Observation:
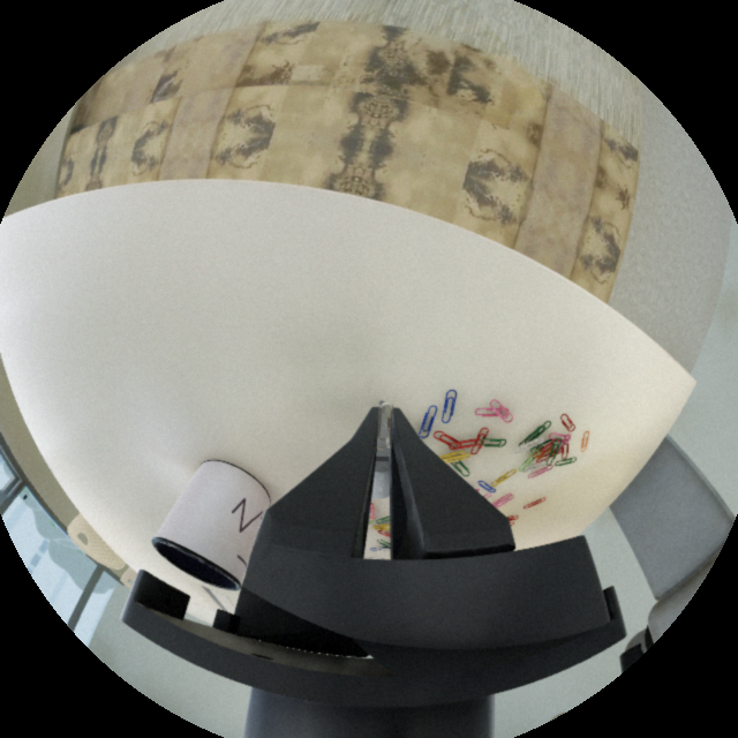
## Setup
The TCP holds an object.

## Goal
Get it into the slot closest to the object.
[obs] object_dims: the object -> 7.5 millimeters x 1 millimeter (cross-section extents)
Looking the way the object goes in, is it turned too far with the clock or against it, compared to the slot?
Against it
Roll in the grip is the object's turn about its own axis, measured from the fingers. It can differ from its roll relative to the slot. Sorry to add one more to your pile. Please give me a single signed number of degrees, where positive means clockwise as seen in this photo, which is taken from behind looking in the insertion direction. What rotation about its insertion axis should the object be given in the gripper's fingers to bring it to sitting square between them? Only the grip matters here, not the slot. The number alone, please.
15
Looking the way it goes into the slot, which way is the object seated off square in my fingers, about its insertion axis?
Counterclockwise
